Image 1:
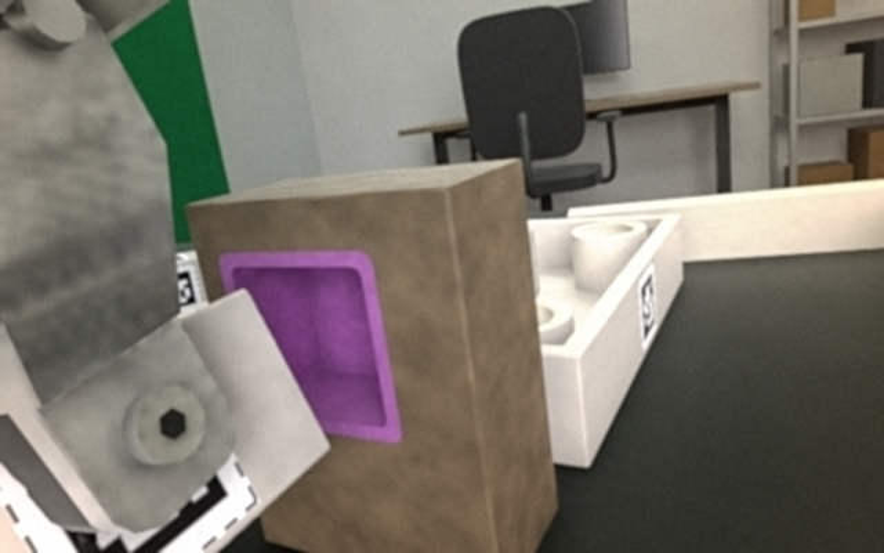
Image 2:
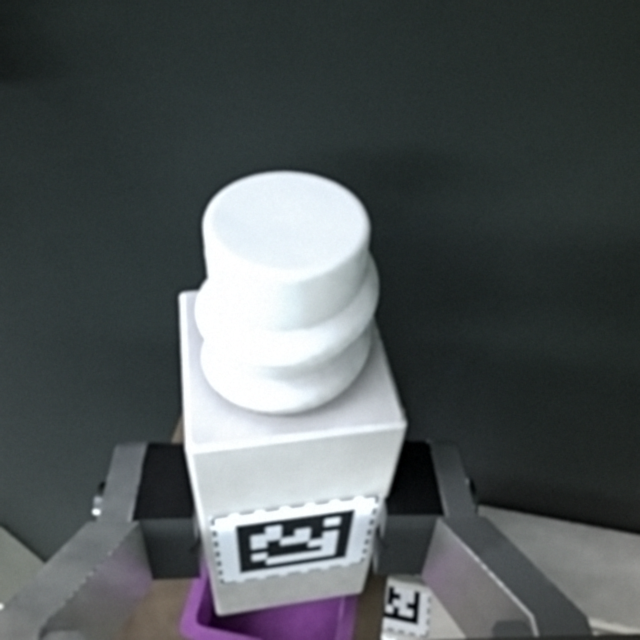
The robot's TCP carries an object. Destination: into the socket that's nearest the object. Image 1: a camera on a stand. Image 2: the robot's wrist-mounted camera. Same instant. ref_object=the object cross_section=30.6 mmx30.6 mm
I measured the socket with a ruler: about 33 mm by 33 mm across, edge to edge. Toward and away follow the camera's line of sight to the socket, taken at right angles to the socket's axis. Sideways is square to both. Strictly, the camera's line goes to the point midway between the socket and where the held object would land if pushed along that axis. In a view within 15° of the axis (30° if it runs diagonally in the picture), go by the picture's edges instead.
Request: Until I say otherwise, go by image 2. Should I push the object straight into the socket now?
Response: Not yet. Roll the object 20° clockwise, as seen from its back end. Then push it straight in.
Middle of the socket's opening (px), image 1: (306, 345)
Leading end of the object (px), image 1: (236, 388)
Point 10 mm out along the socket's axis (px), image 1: (272, 366)
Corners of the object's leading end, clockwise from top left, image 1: (149, 336), (248, 286), (334, 447), (226, 475)
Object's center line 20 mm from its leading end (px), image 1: (140, 451)
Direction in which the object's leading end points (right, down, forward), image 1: [0.45, -0.32, 0.83]
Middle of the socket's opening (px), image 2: (279, 567)
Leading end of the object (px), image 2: (281, 534)
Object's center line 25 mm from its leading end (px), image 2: (282, 477)
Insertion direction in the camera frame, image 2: [-0.06, 0.66, 0.75]
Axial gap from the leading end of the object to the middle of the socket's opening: 19.2 mm
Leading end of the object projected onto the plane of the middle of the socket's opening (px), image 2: (280, 566)
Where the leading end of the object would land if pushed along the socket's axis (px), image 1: (306, 346)
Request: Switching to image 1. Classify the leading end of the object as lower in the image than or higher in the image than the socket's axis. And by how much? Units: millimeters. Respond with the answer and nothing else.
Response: Lower, 0.2 mm
